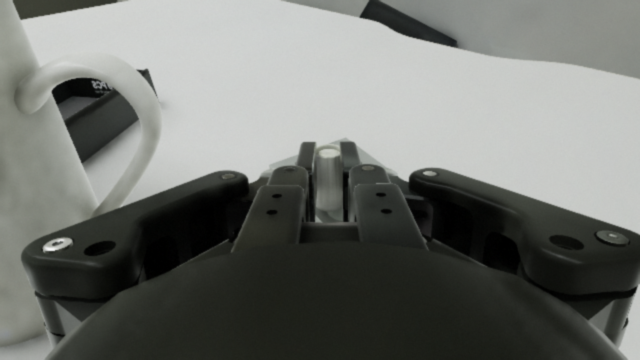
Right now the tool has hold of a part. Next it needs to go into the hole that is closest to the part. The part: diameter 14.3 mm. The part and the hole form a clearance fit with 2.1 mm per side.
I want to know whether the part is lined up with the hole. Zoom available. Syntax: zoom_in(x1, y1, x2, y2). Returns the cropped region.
zoom_in(280, 120, 400, 240)
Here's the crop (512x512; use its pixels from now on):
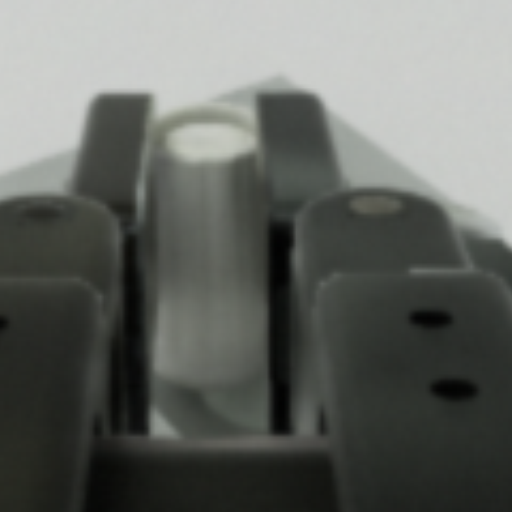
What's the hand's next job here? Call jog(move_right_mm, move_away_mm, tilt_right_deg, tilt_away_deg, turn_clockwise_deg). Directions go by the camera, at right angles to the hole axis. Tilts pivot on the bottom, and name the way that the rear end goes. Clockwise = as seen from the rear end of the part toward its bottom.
jog(7.2, -2.5, 0, -6, 0)
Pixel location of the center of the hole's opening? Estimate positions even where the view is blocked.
(280, 373)
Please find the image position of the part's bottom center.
(214, 355)
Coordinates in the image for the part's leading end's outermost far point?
(214, 319)
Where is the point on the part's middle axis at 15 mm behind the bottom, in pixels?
(210, 238)
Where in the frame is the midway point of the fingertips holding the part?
(207, 190)
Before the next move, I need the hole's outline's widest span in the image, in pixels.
169
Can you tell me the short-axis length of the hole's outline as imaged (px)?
111
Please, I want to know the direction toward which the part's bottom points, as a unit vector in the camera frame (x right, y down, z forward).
[0.04, 0.85, 0.52]
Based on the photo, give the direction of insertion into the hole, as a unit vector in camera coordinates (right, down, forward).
[0.04, 0.80, 0.60]
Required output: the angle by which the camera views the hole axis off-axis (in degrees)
48.8
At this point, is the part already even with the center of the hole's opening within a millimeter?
yes
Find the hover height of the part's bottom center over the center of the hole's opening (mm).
0.7
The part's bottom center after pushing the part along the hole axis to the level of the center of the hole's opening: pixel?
(214, 360)
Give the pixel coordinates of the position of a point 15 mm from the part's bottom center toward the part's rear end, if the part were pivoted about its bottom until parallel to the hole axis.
(210, 246)
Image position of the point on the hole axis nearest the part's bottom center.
(280, 368)
